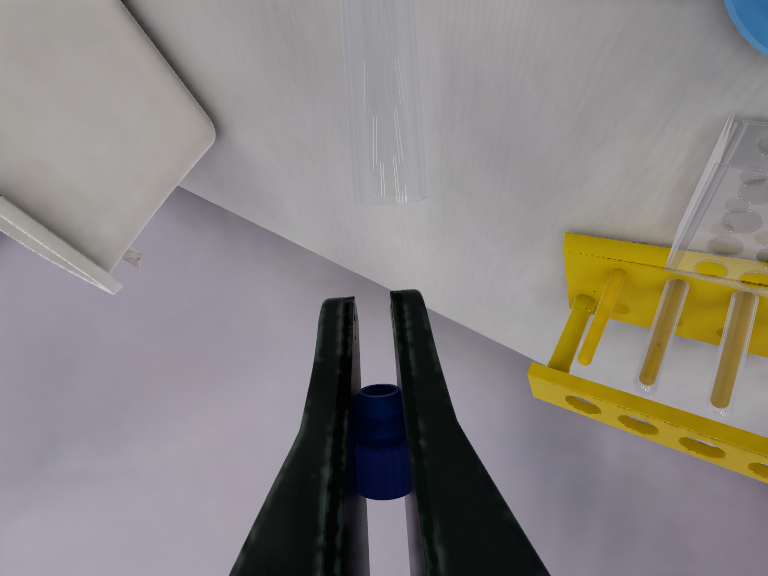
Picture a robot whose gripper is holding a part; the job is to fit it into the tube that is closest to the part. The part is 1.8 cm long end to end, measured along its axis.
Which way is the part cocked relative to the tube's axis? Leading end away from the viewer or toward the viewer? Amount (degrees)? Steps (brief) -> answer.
If it were straight, the part would be seen about 107° from end-on
It's seen about 108° from end-on
Its rear end leans 108 - 107 = 1° away from the viewer, so its leading end points toward the viewer
=> 1 deg toward

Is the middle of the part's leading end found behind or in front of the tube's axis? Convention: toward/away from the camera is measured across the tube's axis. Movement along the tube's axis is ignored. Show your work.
Leading end at [379, 390], tube at [390, 200]
Gap along the axis ≈ 33.5 mm
Pushed straight in, it lands at [366, 207]
Its miss has a component of 5.4 px away from the viewer
Scale that way ≈ 0.68 px/mm
Offset = 5.4 / 0.68 = 7.9 mm
=> Behind

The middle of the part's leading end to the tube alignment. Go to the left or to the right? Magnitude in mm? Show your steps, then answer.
Leading end at [379, 390], tube at [390, 200]
Gap along the axis ≈ 33.5 mm
Pushed straight in, it lands at [366, 207]
Its miss has a component of 24.5 px to the left
Scale that way ≈ 5.89 px/mm
Offset = 24.5 / 5.89 = 4.2 mm
=> 4.2 mm right
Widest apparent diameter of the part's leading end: 55 px
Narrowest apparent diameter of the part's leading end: 18 px
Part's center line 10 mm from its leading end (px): [383, 442]
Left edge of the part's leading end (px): [352, 392]
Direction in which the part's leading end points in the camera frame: [-0.07, -0.99, -0.09]
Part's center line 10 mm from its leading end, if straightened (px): [383, 442]
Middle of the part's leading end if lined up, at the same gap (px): [404, 403]
